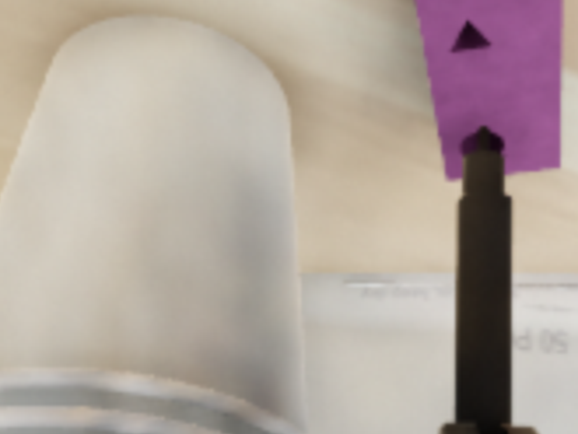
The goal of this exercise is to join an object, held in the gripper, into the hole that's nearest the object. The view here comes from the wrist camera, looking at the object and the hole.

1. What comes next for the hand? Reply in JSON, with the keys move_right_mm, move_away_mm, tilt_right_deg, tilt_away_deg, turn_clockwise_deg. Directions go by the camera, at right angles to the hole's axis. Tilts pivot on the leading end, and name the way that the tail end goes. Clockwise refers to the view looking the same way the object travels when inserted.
{"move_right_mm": -0.6, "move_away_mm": 9.4, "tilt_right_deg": 3, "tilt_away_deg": -17, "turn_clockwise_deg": 0}
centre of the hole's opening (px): x=481, y=146
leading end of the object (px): x=483, y=126
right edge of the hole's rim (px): x=504, y=144
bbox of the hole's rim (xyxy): [459, 131, 504, 160]
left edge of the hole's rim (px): x=459, y=148
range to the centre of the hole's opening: 19.4 cm
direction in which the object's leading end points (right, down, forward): [0.03, -0.99, 0.11]
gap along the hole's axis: 0.0029 m
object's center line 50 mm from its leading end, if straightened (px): x=493, y=344
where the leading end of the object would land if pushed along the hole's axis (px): x=483, y=115
